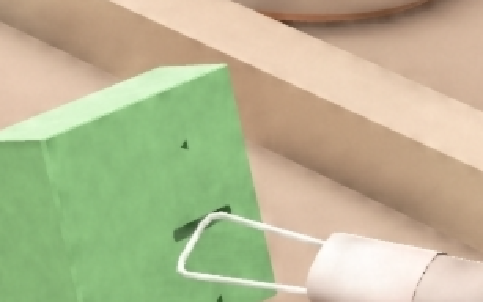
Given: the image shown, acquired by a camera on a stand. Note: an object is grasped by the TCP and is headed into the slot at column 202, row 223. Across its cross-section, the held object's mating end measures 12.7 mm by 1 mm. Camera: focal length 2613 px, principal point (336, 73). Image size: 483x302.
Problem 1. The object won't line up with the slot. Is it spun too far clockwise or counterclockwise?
It's spun 36° too far counterclockwise.
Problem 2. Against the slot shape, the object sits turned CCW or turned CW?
CCW
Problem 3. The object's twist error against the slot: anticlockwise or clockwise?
The twist error is anticlockwise.
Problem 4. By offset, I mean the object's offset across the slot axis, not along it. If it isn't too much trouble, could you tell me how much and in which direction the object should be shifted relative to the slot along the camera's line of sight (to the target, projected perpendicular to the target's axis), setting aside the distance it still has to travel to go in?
4.2 mm away from the camera
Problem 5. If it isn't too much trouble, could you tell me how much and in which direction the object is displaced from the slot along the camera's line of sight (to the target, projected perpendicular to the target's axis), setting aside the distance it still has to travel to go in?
4.2 mm toward the camera
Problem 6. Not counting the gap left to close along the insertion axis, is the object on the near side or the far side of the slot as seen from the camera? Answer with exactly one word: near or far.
near
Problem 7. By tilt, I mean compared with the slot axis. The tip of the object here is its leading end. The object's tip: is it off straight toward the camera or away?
Toward, by 5°.
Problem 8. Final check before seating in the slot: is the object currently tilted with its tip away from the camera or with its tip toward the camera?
It is tilted with its tip 5° toward the camera.
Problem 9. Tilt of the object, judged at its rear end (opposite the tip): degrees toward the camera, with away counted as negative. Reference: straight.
-5°
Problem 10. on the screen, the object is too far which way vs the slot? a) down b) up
a
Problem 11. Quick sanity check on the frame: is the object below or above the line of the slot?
Below
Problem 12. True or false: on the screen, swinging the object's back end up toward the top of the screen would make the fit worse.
False
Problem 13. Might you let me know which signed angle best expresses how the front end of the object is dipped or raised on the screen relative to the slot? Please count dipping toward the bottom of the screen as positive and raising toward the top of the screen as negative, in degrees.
-8°
